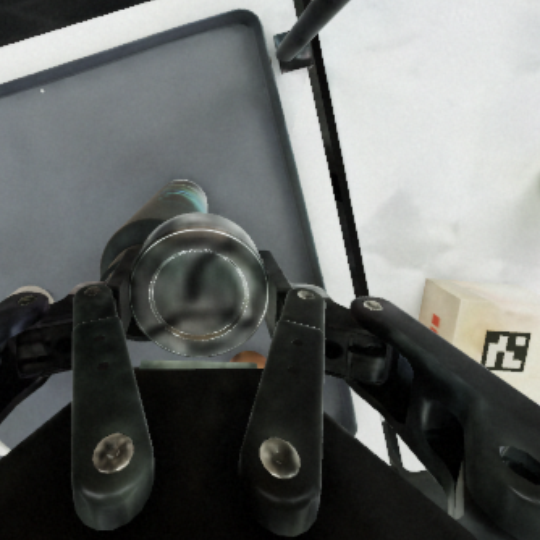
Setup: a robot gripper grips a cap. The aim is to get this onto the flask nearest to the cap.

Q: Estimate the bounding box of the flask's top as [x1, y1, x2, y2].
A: [95, 256, 185, 342]
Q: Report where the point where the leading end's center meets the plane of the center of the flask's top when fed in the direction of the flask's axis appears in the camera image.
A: x=199, y=257
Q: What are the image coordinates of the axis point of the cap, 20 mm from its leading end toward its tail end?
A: x=198, y=293
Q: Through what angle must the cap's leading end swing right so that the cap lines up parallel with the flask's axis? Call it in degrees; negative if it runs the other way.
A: +2
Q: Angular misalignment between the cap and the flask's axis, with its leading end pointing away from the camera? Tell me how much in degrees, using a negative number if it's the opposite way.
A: -2
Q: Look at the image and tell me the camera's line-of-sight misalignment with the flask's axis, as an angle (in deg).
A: 31°
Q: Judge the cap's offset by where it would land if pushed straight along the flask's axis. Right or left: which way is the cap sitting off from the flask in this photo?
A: right
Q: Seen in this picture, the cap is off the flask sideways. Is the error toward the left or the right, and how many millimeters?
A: Toward the right, 24.0 mm
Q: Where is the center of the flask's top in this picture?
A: x=140, y=300
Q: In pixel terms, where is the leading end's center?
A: x=198, y=271
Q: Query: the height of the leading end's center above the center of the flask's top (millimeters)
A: 17.0 mm
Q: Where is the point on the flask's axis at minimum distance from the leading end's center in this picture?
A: x=132, y=318
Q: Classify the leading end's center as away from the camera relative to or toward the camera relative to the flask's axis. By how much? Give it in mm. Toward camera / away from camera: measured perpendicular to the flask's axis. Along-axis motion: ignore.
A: toward, 32.2 mm
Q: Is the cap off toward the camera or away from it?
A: toward
